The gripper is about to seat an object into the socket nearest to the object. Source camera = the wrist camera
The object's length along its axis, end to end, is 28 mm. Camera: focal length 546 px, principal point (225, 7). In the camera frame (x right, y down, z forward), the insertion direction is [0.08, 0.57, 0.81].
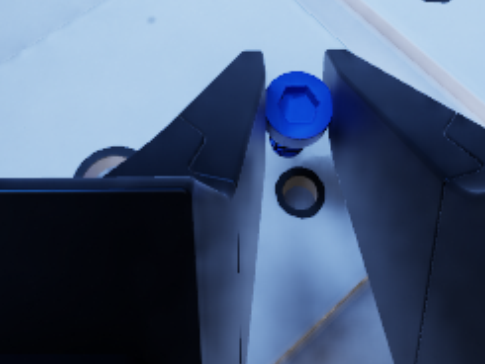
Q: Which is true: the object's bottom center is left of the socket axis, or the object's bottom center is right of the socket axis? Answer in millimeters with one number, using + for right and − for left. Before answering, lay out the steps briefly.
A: Bottom at (287, 139), socket at (299, 191)
Gap along the axis ≈ 21.8 mm
Pushed straight in, it lands at (286, 171)
Its miss has a component of 14.9 px left
Scale that way ≈ 3.94 px/mm
Offset = 14.9 / 3.94 = 3.8 mm
Answer: -3.8

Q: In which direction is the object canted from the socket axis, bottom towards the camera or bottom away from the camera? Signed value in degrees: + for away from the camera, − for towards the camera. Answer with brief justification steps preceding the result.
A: Bottom at (287, 139)
20 mm back along its center line: (293, 115)
If it were straight, that would be at (288, 100)
The difference has a component of 13.7 px towards the camera
At about 4.7 px/mm, that's 13.7 / 4.7 = 2.9 mm
Its tail end leans asin(2.9 / 20) = 8° that way, so its bottom points away from the camera
Answer: +8

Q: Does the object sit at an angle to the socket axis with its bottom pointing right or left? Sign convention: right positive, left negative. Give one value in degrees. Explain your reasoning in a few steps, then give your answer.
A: Bottom at (287, 139)
20 mm back along its center line: (293, 115)
If it were straight, that would be at (288, 100)
The difference has a component of 6.2 px right
At about 5.15 px/mm, that's 6.2 / 5.15 = 1.2 mm
Its tail end leans asin(1.2 / 20) = 3° that way, so its bottom points left
Answer: -3

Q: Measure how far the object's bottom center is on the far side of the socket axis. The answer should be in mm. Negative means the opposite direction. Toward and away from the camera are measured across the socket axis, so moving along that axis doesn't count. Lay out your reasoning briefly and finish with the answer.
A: Bottom at (287, 139), socket at (299, 191)
Gap along the axis ≈ 21.8 mm
Pushed straight in, it lands at (286, 171)
Its miss has a component of 19.3 px away from the camera
Scale that way ≈ 3.88 px/mm
Offset = 19.3 / 3.88 = 5.0 mm
Answer: +5.0

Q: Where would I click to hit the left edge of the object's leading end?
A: (268, 137)

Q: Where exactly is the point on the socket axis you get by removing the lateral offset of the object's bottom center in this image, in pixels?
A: (302, 162)
